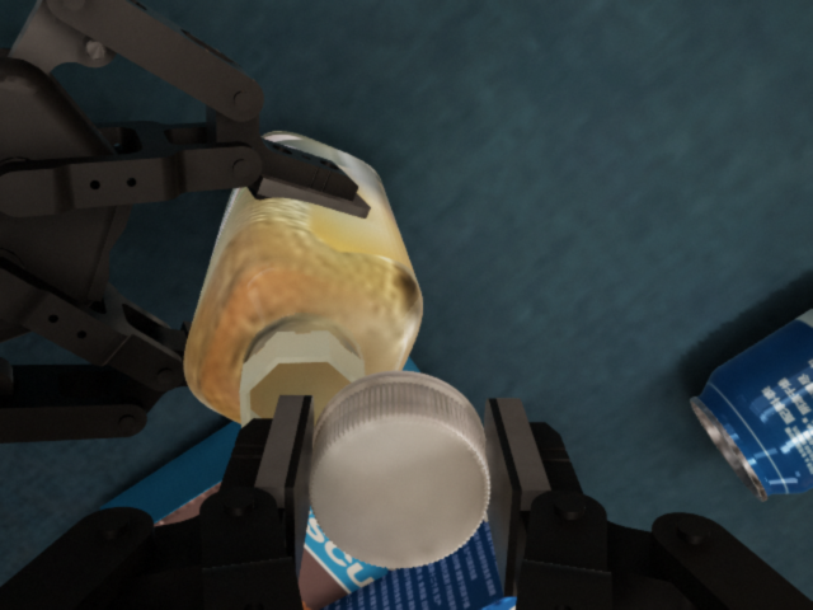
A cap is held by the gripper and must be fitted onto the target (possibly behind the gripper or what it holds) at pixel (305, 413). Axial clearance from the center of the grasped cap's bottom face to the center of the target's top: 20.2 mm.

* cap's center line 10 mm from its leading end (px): (399, 474)
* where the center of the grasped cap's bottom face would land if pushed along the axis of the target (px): (388, 403)
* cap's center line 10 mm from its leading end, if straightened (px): (404, 474)
